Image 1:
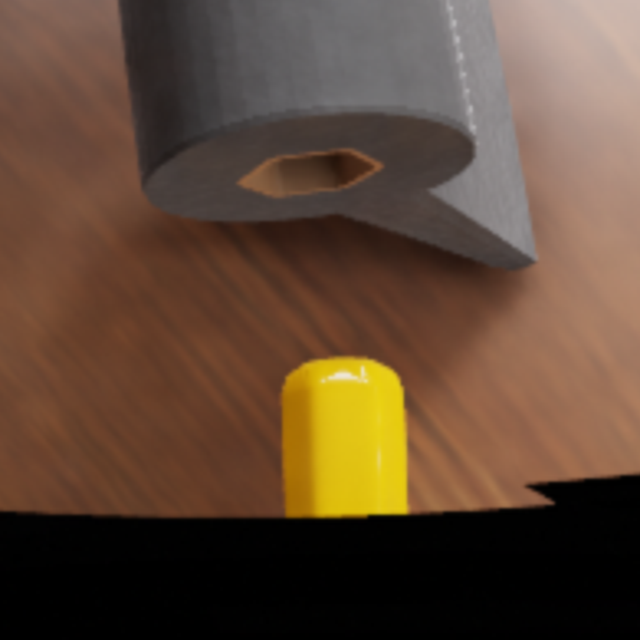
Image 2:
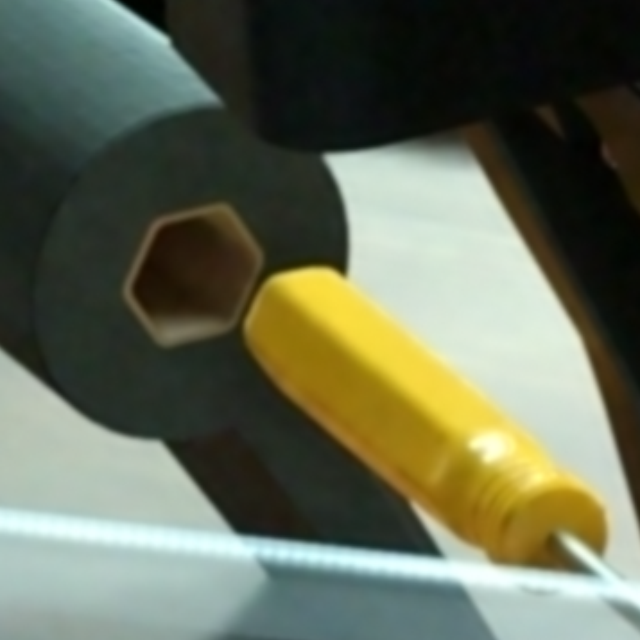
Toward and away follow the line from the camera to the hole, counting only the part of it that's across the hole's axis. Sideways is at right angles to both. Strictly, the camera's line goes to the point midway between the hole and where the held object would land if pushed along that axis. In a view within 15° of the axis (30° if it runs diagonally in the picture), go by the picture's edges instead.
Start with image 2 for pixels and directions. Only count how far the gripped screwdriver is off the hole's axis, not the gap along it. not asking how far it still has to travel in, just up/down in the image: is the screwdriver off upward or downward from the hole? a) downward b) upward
b
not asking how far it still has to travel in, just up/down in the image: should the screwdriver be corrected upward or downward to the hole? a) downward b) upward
a
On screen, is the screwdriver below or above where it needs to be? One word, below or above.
above
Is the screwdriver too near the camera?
Yes
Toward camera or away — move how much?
2 mm away from the camera.
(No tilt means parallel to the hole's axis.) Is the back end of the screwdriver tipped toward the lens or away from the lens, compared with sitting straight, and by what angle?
Toward the lens, 6°
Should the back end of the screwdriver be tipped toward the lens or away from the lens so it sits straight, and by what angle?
Away from the lens, 6°
